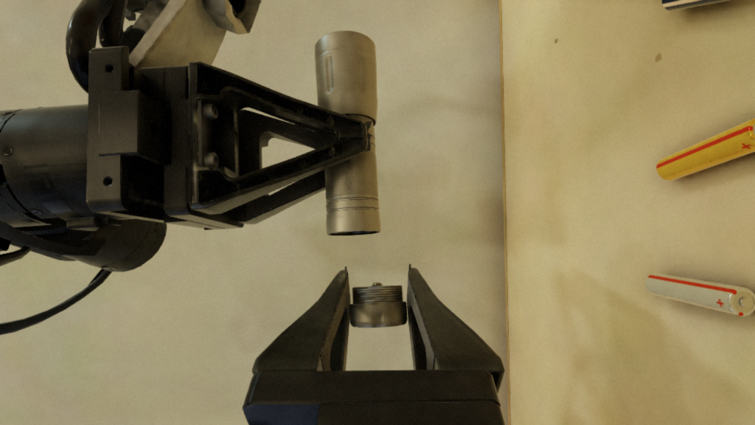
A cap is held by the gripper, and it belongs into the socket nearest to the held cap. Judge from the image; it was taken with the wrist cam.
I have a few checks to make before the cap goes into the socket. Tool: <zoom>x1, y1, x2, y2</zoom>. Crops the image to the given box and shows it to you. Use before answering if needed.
<zoom>280, 160, 460, 340</zoom>
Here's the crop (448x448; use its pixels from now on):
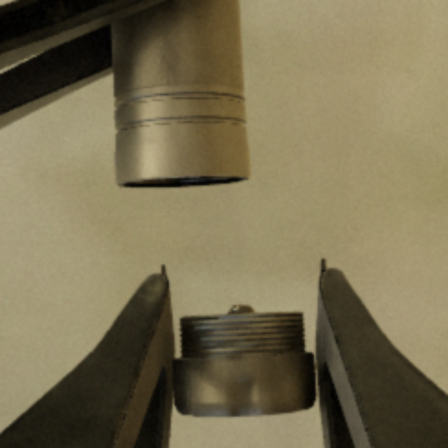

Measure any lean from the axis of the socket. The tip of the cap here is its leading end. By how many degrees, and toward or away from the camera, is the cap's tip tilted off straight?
4.6 degrees, away from the camera.

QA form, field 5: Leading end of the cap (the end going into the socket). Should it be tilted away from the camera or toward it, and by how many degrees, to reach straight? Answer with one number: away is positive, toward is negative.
-4.6°

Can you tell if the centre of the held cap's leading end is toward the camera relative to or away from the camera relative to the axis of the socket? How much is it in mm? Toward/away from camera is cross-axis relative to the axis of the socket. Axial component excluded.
Unclear from this view: somewhere between 18.0 mm toward and 1.0 mm away. I'd look again from closer, or from another side.
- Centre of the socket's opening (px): (184, 182)
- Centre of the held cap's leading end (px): (241, 304)
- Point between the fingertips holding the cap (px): (243, 294)
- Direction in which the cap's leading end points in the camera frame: [-0.04, -0.98, 0.21]
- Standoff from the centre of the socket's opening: 23.9 mm
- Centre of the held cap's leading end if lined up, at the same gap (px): (189, 305)
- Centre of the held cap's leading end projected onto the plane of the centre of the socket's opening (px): (234, 178)
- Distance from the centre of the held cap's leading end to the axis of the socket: 10.5 mm
